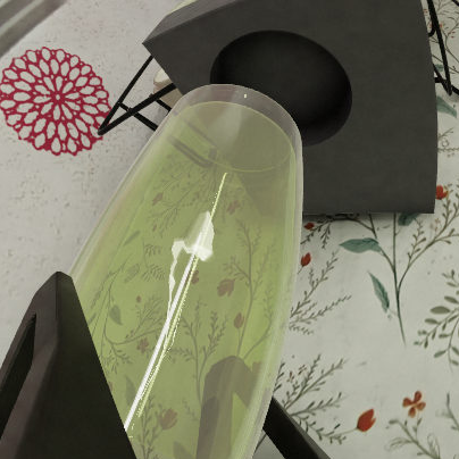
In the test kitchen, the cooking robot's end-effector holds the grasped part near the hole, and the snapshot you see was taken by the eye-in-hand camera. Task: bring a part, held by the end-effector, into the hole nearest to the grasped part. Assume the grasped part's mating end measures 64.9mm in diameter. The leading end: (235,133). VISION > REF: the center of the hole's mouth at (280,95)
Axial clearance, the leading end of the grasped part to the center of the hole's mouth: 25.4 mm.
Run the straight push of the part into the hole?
No. Tilt the part's rear end 4.3° closer to the camera, pivoting on its leading end. Move the part 16 mm right and 10 mm closer to the camera. Then push it straight in.
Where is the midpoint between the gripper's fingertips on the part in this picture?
(156,338)
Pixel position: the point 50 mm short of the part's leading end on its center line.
(205,228)
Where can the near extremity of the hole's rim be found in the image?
(295,33)
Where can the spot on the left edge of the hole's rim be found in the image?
(209,77)
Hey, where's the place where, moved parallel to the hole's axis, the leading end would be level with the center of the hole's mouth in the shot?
(245,102)
